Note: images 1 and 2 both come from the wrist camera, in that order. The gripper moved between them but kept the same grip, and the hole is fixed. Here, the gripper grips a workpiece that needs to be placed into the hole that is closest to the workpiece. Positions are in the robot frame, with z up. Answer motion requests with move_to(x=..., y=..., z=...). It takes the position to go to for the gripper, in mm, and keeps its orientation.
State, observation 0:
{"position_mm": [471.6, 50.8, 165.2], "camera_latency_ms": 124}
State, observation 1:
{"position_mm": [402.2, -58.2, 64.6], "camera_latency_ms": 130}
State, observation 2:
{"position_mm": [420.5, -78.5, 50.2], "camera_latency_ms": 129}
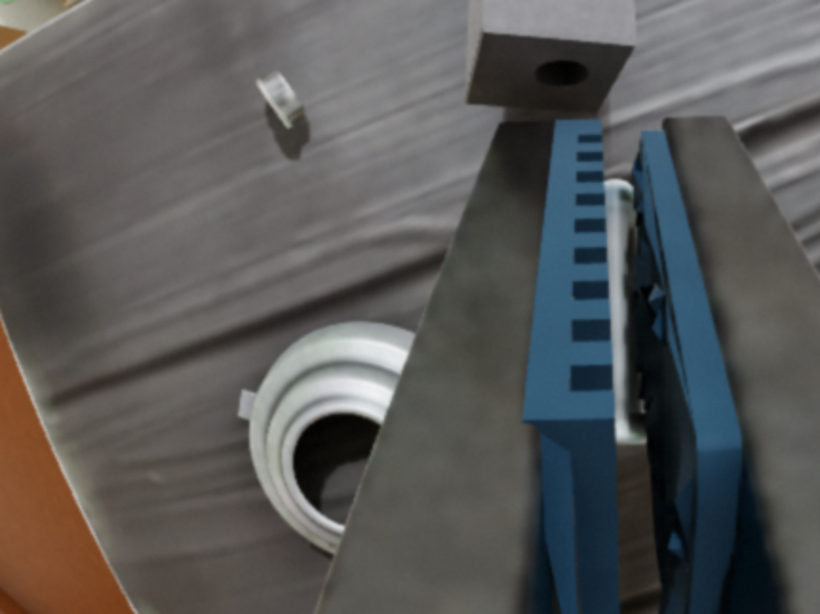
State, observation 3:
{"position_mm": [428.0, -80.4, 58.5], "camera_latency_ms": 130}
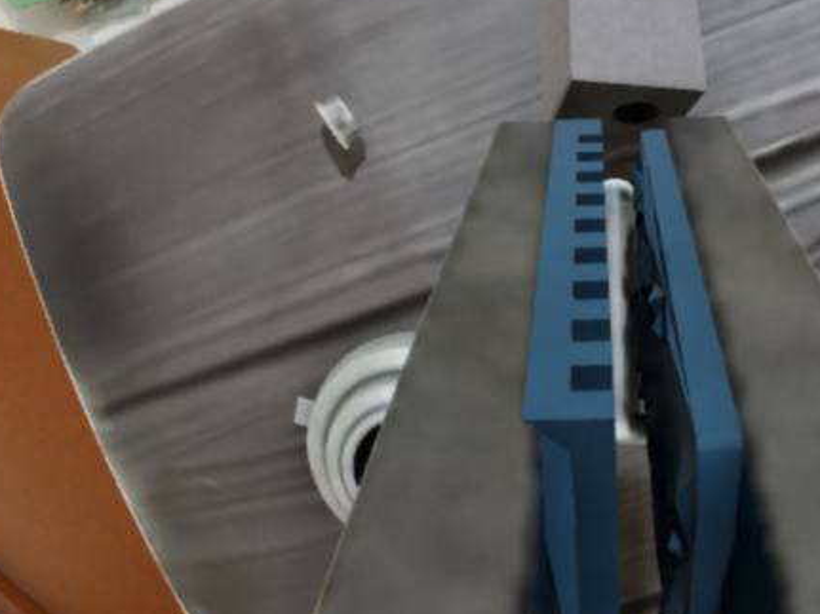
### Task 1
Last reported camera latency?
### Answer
130 ms
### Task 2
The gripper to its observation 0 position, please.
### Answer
move_to(x=471.6, y=50.8, z=165.2)
